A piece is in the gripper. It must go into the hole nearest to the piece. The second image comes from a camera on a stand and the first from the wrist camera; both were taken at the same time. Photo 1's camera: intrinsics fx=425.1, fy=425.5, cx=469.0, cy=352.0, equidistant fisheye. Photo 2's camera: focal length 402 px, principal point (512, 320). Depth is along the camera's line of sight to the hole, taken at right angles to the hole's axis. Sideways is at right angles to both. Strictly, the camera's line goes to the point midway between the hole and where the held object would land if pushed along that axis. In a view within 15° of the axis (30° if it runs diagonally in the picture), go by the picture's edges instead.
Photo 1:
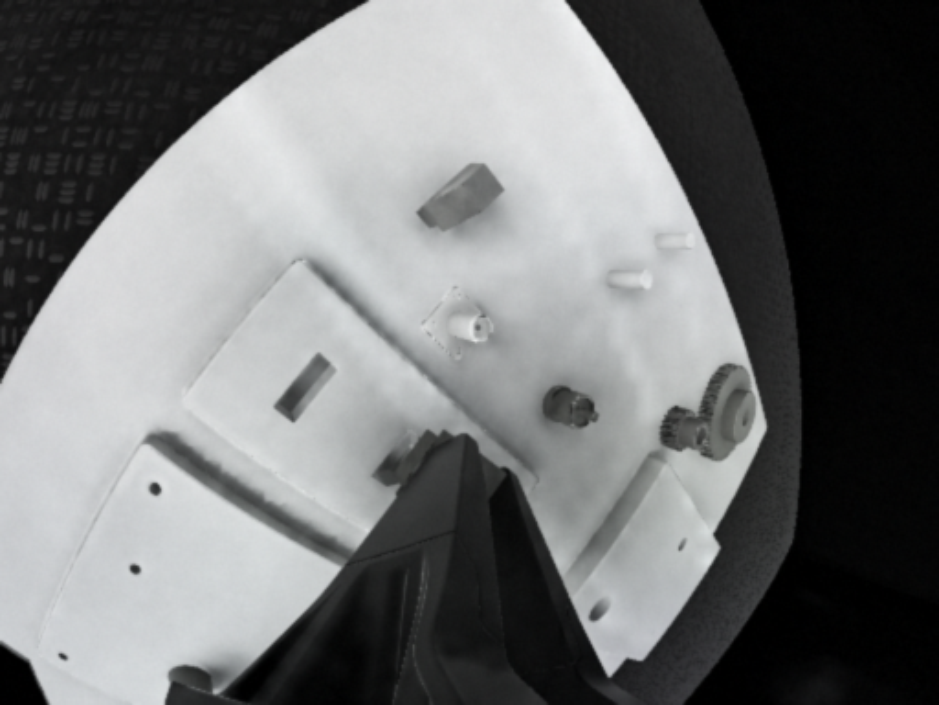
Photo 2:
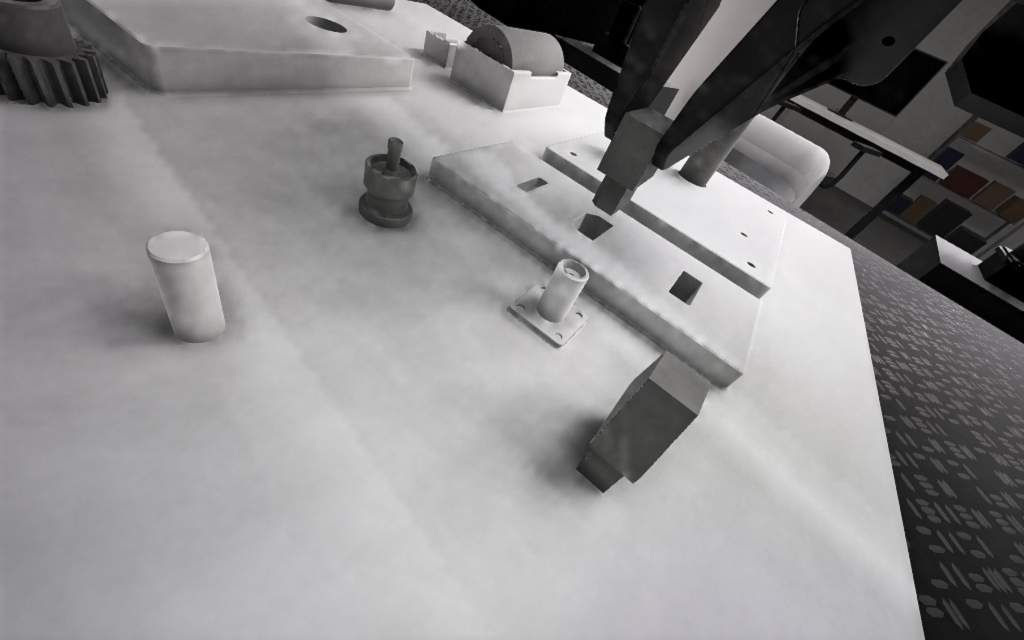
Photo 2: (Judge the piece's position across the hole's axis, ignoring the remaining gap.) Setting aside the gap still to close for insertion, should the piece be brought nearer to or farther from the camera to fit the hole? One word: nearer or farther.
farther
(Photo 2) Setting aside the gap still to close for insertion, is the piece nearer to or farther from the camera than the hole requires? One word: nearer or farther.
nearer
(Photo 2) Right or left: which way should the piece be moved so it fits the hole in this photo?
left
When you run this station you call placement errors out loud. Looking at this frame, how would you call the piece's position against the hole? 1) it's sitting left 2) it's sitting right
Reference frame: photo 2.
2
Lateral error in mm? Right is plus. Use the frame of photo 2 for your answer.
1.6 mm
